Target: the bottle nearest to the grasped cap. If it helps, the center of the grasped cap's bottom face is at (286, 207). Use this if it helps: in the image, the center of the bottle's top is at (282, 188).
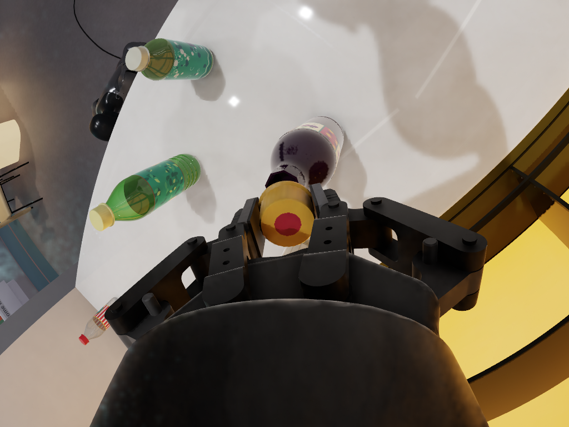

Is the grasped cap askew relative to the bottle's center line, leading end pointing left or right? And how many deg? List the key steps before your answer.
Leading end at (286, 207)
10 mm back along its center line: (287, 215)
If it were straight, that would be at (281, 214)
The difference has a component of 5.2 px right
At about 1.76 px/mm, that's 5.2 / 1.76 = 3.0 mm
Its tail end leans asin(3.0 / 10) = 17° that way, so its leading end points left
Final answer: left, 17°
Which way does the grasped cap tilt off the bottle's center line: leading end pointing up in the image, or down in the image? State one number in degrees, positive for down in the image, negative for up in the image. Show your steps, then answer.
Leading end at (286, 207)
10 mm back along its center line: (287, 215)
If it were straight, that would be at (281, 214)
The difference has a component of 0.8 px down in the image
At about 1.64 px/mm, that's 0.8 / 1.64 = 0.5 mm
Its tail end leans asin(0.5 / 10) = 3° that way, so its leading end points up in the image
Final answer: -3
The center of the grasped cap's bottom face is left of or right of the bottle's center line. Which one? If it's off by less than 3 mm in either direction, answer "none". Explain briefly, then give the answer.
Leading end at (286, 207), bottle at (282, 188)
Gap along the axis ≈ 33.3 mm
Pushed straight on, it lands at (298, 188)
Its miss has a component of 16.1 px right
Scale that way ≈ 1.4 px/mm
Offset = 16.1 / 1.4 = 11.5 mm
Final answer: right
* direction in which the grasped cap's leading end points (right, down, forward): [-0.03, -0.47, 0.88]
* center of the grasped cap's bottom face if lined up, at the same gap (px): (267, 206)
